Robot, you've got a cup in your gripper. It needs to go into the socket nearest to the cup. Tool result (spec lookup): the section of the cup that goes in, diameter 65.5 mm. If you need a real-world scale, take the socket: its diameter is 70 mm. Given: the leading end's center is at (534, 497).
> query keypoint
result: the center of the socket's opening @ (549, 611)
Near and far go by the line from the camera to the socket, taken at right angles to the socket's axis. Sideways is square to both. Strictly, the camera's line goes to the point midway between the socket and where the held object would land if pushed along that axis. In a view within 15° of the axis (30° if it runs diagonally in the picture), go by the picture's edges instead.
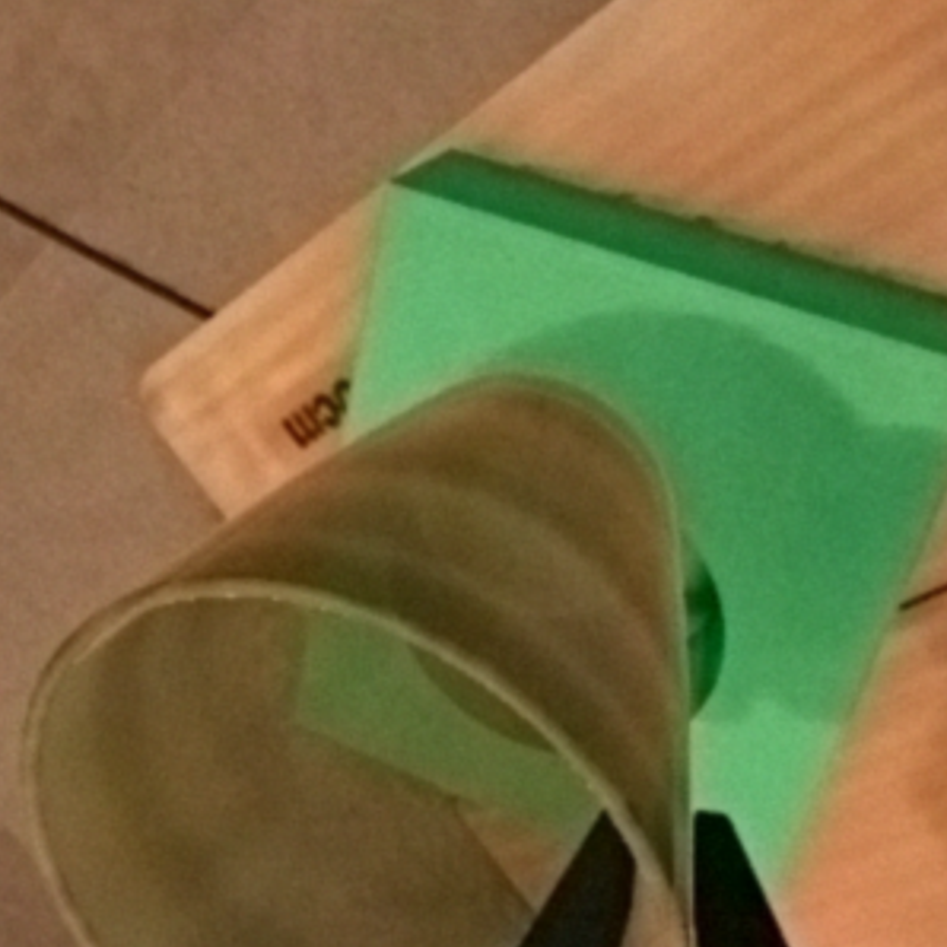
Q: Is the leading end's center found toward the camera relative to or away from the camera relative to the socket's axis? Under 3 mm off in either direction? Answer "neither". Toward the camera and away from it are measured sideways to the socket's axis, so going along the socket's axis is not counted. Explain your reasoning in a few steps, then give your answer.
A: Leading end at (534, 497), socket at (549, 611)
Gap along the axis ≈ 4.7 mm
Pushed straight in, it lands at (541, 484)
Its miss has a component of 108.2 px toward the camera
Scale that way ≈ 4.19 px/mm
Offset = 108.2 / 4.19 = 25.8 mm
=> toward
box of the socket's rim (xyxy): [390, 454, 724, 757]
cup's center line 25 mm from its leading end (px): (491, 579)
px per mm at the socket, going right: 5.0
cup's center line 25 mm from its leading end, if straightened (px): (490, 578)
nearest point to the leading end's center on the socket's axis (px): (542, 626)
